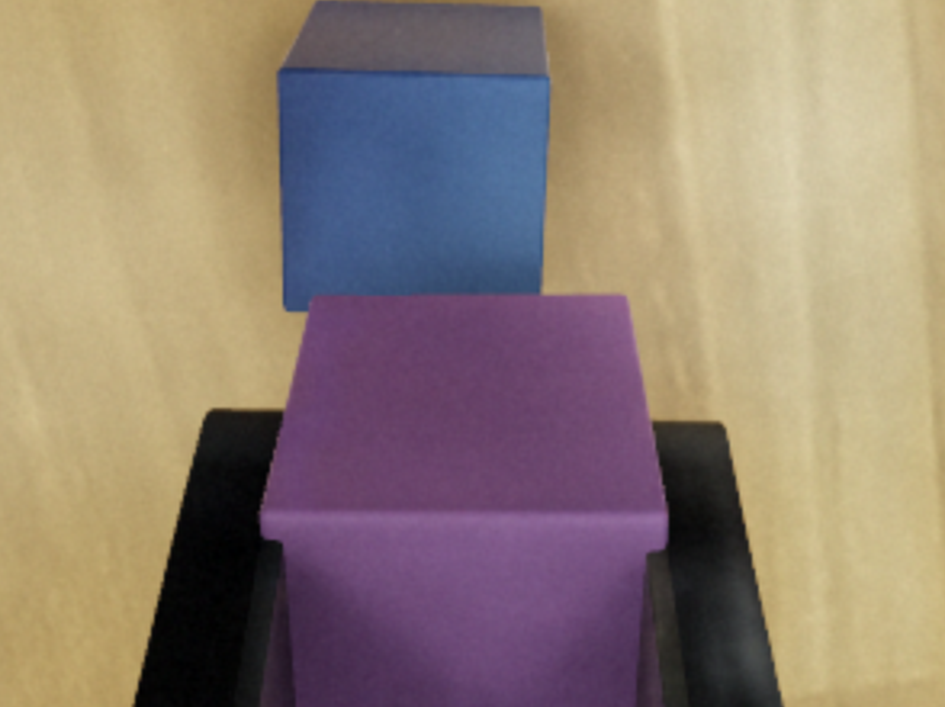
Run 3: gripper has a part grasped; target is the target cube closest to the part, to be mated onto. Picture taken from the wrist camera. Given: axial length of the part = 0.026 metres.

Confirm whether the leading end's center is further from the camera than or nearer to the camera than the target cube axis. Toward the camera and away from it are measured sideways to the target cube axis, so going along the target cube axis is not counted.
further
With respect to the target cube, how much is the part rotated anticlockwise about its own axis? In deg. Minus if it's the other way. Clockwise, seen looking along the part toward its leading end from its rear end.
2.2
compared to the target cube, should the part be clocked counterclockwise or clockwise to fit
clockwise
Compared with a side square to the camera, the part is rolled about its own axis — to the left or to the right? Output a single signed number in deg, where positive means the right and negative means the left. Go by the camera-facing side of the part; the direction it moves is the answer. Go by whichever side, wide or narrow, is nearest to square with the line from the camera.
-1.8
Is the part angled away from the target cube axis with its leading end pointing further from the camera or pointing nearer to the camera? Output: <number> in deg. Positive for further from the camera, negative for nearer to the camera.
-4.3
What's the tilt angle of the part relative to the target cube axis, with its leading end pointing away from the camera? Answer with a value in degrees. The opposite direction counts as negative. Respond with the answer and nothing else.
-4.3
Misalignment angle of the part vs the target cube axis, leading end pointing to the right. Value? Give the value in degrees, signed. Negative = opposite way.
-0.8
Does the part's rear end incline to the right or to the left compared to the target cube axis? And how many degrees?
right, 0.8°
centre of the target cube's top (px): (412, 200)
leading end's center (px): (471, 420)
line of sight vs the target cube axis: 24.3°
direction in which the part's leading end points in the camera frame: [0.02, -0.38, 0.92]
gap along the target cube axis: 18.7 mm
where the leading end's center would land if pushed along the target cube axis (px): (475, 311)
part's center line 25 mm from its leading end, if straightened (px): (463, 640)
